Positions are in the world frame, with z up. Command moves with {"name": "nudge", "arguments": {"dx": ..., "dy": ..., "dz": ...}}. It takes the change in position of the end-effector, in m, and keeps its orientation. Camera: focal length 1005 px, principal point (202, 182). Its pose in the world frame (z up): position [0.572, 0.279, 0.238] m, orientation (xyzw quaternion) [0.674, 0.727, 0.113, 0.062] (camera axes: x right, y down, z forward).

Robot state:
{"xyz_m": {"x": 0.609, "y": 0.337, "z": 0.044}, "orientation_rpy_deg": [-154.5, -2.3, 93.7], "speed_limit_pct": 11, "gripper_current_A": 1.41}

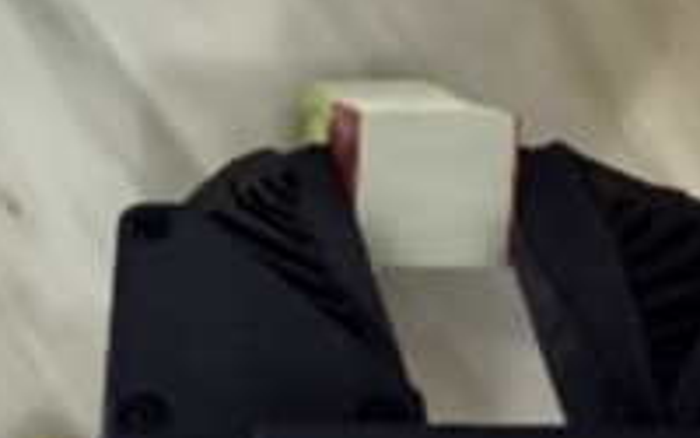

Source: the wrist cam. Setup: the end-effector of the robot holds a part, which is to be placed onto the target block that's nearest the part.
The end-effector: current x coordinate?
0.609
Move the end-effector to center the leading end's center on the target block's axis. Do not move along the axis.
{"name": "nudge", "arguments": {"dx": 0.000, "dy": -0.001, "dz": 0.000}}
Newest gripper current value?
1.41 A
